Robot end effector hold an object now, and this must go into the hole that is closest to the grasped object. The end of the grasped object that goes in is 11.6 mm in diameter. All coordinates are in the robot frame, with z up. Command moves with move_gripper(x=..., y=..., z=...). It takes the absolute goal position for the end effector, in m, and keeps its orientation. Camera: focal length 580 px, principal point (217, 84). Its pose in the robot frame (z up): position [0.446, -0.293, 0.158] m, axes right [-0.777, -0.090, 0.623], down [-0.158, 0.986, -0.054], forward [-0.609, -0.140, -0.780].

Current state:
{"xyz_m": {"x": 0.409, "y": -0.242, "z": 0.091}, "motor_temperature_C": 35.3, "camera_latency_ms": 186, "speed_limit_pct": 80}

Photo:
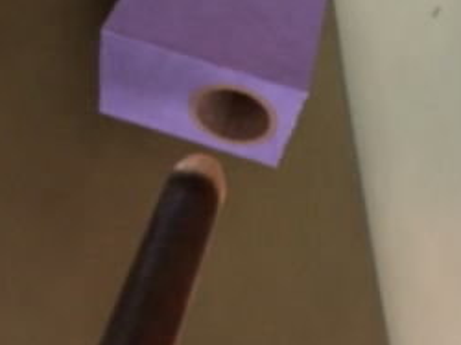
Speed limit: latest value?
80%
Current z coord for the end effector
0.091
